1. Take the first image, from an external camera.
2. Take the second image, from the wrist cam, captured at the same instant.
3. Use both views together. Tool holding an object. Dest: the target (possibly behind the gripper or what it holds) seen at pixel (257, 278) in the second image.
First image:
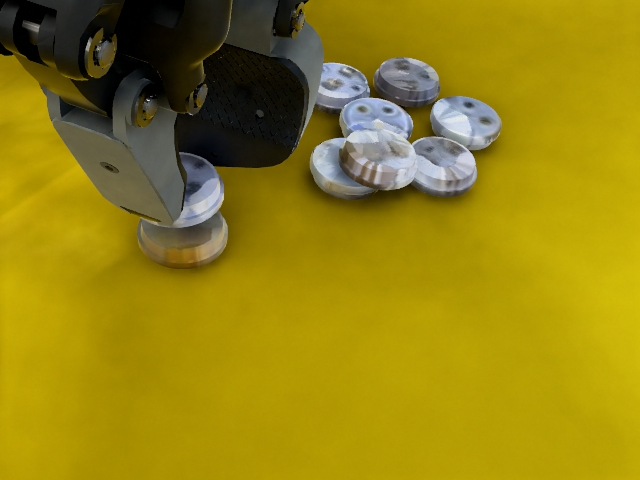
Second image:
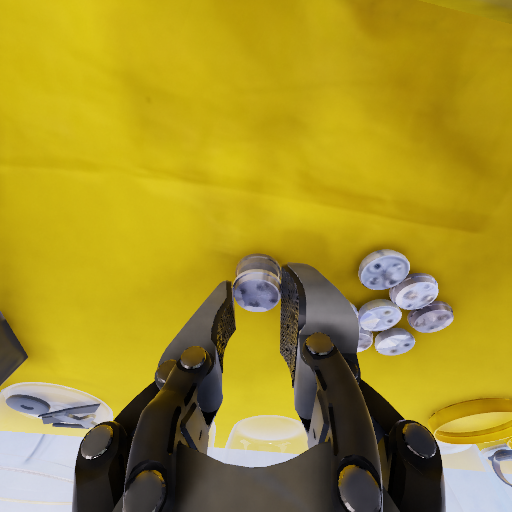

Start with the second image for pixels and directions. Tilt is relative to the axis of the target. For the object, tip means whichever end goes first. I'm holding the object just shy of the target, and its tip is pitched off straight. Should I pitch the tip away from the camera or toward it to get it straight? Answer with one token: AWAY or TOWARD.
TOWARD
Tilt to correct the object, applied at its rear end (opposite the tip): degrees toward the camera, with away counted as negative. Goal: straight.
-2.0°
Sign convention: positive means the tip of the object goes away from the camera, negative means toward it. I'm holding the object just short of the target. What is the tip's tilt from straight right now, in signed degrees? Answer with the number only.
2.0
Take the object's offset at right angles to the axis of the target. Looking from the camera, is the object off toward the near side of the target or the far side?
Near side
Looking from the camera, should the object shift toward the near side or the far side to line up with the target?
Far side
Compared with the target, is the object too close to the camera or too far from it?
Too close
